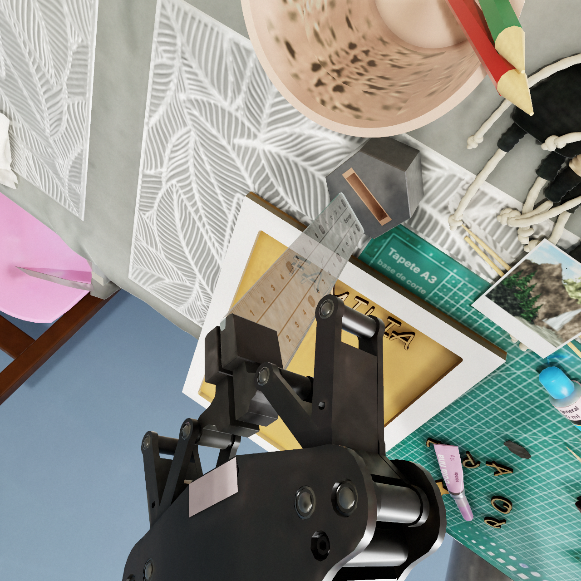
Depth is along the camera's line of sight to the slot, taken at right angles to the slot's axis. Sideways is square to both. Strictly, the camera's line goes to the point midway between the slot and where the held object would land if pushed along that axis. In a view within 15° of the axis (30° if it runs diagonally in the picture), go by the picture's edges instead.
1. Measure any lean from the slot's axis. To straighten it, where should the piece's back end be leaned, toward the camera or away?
It should be leaned away from the camera.
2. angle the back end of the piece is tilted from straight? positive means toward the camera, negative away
+13°
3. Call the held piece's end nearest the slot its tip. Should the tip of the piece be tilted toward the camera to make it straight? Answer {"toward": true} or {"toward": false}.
{"toward": true}
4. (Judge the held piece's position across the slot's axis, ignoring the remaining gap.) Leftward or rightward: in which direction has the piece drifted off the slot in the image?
Leftward
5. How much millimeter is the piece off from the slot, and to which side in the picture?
2 mm to the left
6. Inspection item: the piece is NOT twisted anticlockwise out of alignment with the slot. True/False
True
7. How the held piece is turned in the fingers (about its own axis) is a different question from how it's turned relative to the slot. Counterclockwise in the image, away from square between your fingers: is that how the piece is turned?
No
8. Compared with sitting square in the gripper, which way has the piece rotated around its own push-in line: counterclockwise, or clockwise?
It has rotated clockwise, by 12 degrees.
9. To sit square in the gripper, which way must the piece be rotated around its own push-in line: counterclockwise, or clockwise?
It must be rotated counterclockwise, by 12 degrees.
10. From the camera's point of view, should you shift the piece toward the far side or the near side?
The near side
